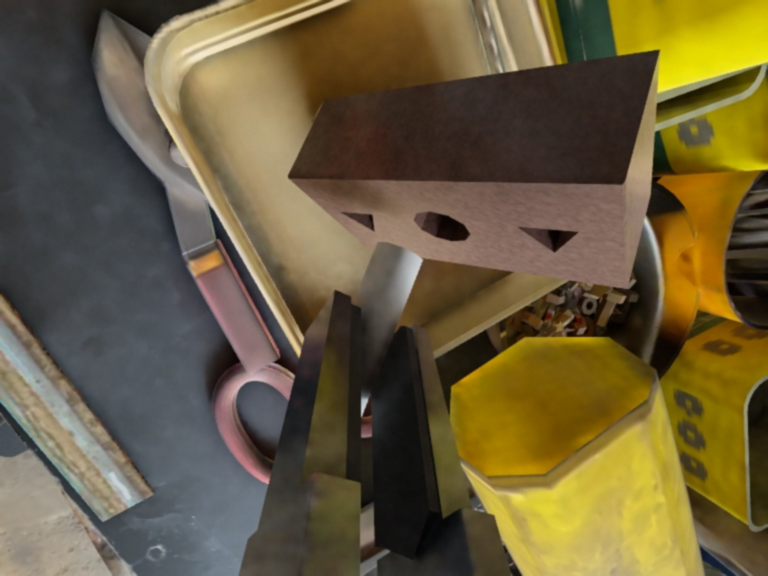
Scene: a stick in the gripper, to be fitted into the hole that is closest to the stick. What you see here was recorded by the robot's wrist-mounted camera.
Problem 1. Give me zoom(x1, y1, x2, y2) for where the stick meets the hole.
zoom(300, 140, 530, 370)
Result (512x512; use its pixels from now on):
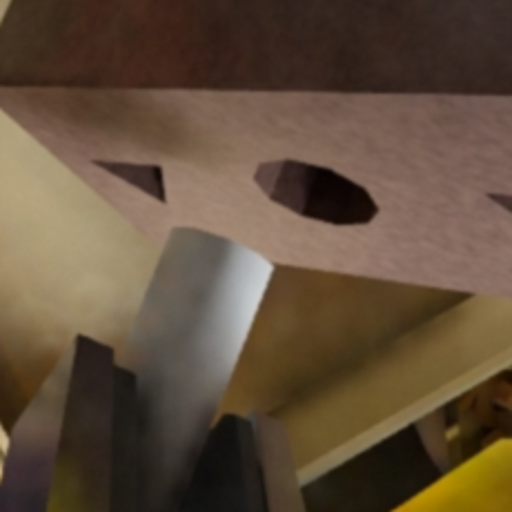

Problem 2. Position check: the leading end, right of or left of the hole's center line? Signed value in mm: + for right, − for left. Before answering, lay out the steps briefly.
Leading end at (221, 250), hole at (314, 194)
Gap along the axis ≈ 10.6 mm
Pushed straight in, it lands at (254, 167)
Its miss has a component of 66.0 px left
Scale that way ≈ 8.8 px/mm
Offset = 66.0 / 8.8 = 7.5 mm
So: -7.5

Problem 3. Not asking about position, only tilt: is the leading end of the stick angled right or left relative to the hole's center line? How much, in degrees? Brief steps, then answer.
Leading end at (221, 250)
20 mm back along its center line: (154, 419)
If it were straight, that would be at (155, 418)
The difference has a component of 1.8 px left
At about 9.37 px/mm, that's 1.8 / 9.37 = 0.2 mm
Its rear end leans asin(0.2 / 20) = 1° that way, so its leading end points right
So: right, 1°

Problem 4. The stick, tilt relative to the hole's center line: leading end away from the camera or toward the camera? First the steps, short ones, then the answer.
Leading end at (221, 250)
20 mm back along its center line: (154, 419)
If it were straight, that would be at (155, 418)
The difference has a component of 2.0 px away from the camera
At about 1.11 px/mm, that's 2.0 / 1.11 = 1.8 mm
Its rear end leans asin(1.8 / 20) = 5° that way, so its leading end points toward the camera
So: toward

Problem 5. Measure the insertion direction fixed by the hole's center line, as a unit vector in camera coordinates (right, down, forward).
[0.36, -0.91, 0.22]

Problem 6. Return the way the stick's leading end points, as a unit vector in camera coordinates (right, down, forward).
[0.37, -0.92, 0.13]
